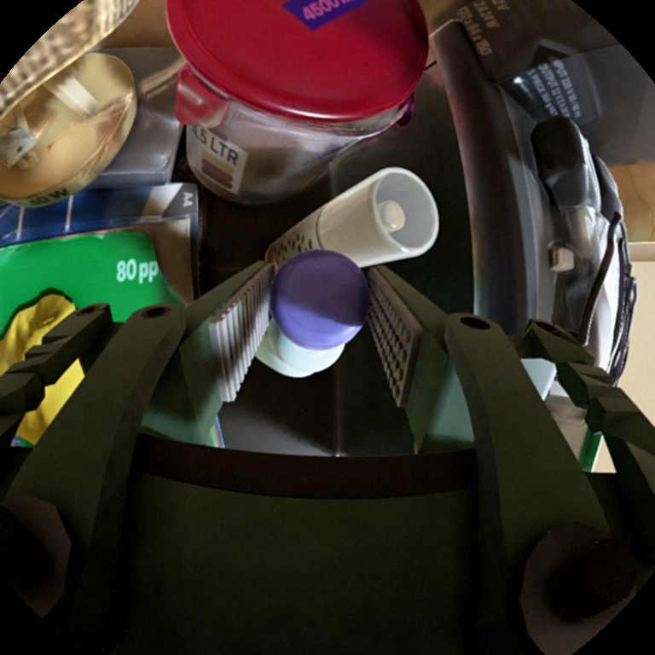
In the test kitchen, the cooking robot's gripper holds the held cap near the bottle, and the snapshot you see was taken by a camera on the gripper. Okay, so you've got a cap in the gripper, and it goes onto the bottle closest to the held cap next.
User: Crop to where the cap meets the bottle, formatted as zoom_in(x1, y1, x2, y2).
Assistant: zoom_in(190, 210, 440, 460)
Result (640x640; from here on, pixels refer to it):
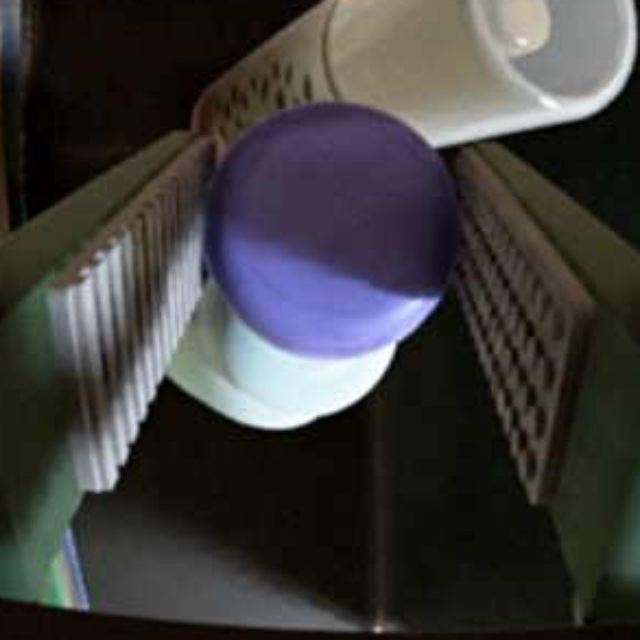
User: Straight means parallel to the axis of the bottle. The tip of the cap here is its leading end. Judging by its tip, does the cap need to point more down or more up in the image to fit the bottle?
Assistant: up
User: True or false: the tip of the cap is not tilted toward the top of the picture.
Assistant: True
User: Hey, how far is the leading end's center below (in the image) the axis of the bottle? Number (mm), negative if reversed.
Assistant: -14.5
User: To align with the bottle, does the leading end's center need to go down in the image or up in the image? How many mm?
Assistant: Down, 14.5 mm
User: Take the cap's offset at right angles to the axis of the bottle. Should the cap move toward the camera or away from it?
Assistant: away
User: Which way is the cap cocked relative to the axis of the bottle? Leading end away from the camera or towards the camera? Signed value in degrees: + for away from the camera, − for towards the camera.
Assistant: 26
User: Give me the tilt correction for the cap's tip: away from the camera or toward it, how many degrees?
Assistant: Toward the camera, 26°
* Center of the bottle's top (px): (313, 319)
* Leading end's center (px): (330, 241)
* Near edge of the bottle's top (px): (218, 309)
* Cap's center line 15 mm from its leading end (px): (331, 216)
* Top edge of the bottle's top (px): (327, 220)
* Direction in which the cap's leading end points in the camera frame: [-0.04, 0.18, 0.98]
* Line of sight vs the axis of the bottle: 24 deg
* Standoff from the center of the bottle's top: 10.9 mm
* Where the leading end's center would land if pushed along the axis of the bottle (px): (306, 241)
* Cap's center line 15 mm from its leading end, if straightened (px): (370, 242)
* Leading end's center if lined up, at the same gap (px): (338, 325)
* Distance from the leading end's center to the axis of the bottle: 15.0 mm
